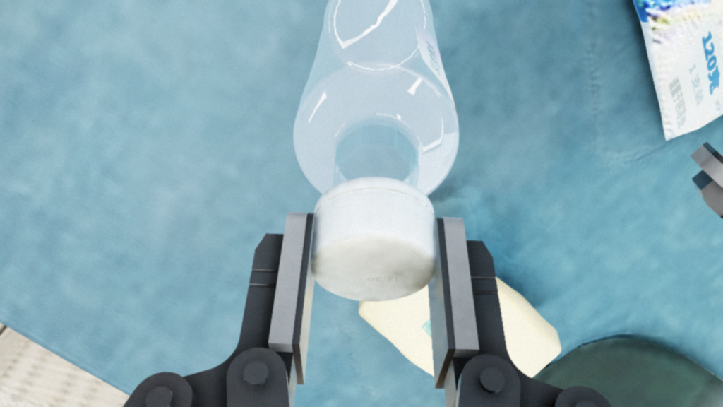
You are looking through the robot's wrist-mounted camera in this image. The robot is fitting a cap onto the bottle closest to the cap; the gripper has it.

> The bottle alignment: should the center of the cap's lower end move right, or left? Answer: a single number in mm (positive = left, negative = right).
-0.4
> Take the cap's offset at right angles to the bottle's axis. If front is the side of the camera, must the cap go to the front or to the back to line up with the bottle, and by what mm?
To the back, 0.7 mm.
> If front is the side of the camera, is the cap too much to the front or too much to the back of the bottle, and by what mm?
Too much to the front, 0.7 mm.
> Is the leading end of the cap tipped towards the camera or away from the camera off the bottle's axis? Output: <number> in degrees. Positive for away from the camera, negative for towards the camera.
-21
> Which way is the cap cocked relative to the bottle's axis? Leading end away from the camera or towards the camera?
Towards
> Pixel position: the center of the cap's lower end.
(374, 214)
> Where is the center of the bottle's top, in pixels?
(375, 182)
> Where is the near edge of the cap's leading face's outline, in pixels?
(374, 175)
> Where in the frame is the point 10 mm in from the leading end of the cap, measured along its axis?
(373, 246)
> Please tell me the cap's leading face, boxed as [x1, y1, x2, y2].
[314, 175, 433, 248]
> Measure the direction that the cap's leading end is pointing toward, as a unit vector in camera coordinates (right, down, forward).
[0.02, -0.79, 0.62]
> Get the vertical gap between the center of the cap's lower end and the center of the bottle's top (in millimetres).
18.8
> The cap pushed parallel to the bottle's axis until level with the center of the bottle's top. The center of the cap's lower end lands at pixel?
(374, 180)
